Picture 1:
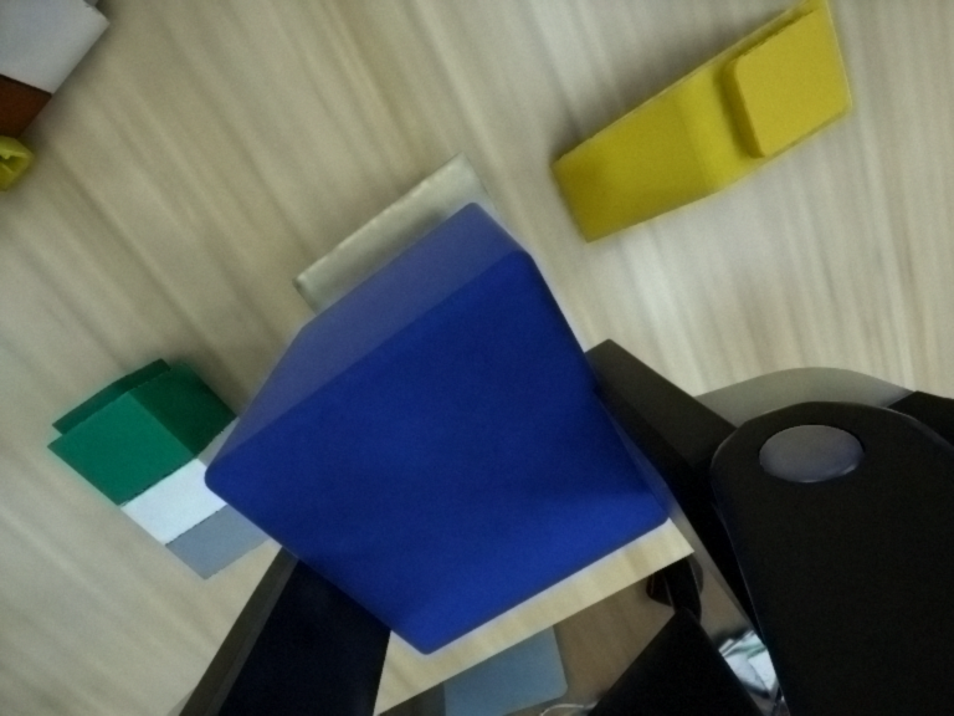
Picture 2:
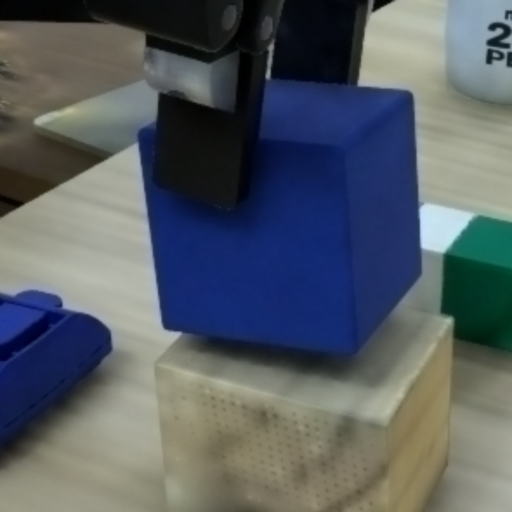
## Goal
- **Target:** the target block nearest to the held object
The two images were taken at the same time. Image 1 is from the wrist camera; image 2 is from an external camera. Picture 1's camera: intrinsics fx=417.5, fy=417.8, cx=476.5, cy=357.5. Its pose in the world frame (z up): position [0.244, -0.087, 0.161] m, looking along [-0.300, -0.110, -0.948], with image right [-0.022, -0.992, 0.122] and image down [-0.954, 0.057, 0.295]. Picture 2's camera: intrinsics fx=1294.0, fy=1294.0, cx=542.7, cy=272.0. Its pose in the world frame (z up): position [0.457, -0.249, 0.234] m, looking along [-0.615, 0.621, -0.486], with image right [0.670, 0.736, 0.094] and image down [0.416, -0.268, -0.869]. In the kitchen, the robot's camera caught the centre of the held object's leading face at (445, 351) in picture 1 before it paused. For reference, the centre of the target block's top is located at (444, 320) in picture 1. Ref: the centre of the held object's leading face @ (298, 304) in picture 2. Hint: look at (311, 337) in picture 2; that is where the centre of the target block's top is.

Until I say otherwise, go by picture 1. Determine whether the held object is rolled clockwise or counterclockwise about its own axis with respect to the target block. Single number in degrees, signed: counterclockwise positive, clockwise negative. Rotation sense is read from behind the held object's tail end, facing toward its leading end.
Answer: 0
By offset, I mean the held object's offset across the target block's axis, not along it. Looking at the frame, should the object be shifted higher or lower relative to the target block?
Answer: Higher
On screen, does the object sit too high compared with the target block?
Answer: No
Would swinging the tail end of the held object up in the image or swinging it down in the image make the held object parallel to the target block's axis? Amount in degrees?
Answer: 8 degrees up
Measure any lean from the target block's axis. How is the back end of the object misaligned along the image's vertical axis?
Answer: Tilted down
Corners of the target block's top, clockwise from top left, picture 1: (279, 272), (464, 147), (585, 362), (428, 460)
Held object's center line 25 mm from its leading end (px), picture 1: (452, 402)
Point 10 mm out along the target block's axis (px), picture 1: (446, 329)
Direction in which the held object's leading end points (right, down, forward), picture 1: [-0.13, -0.43, 0.90]
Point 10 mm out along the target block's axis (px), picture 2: (311, 304)
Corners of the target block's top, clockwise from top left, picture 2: (141, 360), (248, 264), (465, 317), (387, 425)
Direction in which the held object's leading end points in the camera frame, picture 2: [0.00, 0.92, 0.40]
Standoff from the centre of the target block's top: 6.7 mm
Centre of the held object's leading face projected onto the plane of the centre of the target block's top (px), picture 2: (298, 326)
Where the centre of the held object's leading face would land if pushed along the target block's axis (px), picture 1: (444, 344)
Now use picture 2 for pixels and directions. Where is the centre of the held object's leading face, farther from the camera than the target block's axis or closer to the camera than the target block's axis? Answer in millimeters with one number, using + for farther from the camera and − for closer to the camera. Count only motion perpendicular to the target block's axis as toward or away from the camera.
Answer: 5.6
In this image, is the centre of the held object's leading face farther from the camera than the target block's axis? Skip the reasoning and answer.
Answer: Yes
